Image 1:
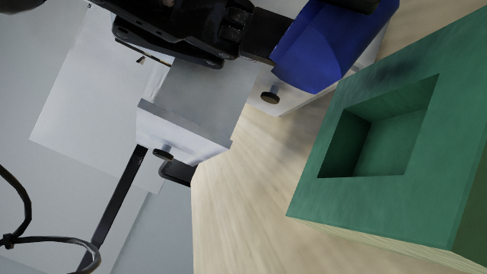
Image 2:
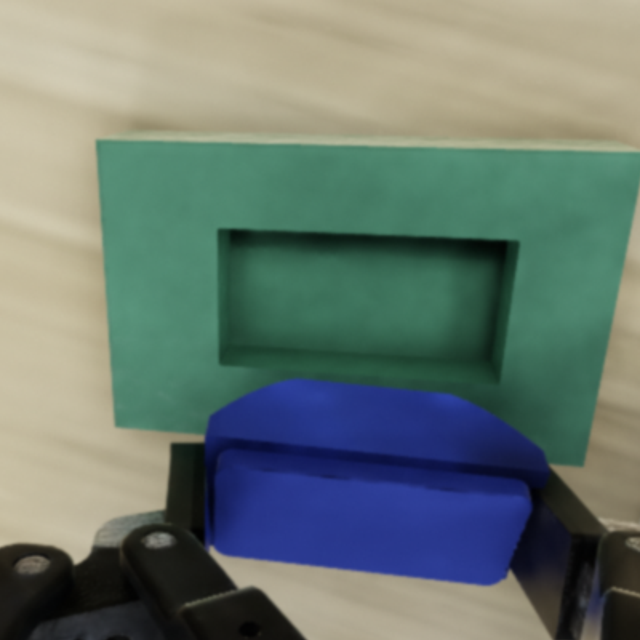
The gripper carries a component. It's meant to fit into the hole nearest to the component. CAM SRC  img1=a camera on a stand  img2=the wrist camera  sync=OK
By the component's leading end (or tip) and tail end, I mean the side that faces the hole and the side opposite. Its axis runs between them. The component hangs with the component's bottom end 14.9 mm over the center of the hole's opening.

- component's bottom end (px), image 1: [353, 54]
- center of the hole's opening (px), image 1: [367, 134]
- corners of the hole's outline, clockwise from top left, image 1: [343, 108], [440, 72], [403, 175], [316, 178]
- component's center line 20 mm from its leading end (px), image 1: [312, 19]
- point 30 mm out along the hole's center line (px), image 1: [294, 98]
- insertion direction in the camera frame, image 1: [0.89, 0.42, 0.16]
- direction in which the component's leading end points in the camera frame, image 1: [0.77, 0.64, 0.04]
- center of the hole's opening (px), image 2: [359, 307]
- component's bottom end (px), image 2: [361, 442]
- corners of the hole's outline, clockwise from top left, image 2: [217, 227], [520, 240], [499, 385], [218, 365]
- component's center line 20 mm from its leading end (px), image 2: [363, 512]
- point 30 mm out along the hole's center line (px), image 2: [354, 355]
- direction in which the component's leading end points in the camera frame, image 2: [0.10, -0.62, 0.78]
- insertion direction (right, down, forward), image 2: [0.17, -0.38, 0.91]
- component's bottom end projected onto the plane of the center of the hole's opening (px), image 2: [363, 413]
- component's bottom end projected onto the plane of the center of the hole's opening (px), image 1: [387, 72]
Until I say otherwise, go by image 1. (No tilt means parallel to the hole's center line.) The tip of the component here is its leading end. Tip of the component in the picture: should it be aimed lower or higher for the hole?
higher
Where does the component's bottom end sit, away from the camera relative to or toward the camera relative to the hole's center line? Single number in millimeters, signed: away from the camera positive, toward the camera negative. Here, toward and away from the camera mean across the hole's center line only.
12.4
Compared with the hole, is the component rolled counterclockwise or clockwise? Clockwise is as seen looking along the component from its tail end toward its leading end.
clockwise
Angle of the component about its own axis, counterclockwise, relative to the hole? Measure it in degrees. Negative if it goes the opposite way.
-4.6
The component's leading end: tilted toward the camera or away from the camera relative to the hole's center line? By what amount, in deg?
toward, 9.6°
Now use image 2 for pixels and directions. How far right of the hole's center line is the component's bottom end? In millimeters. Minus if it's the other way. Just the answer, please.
2.9
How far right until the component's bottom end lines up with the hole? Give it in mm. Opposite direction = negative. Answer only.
-2.9
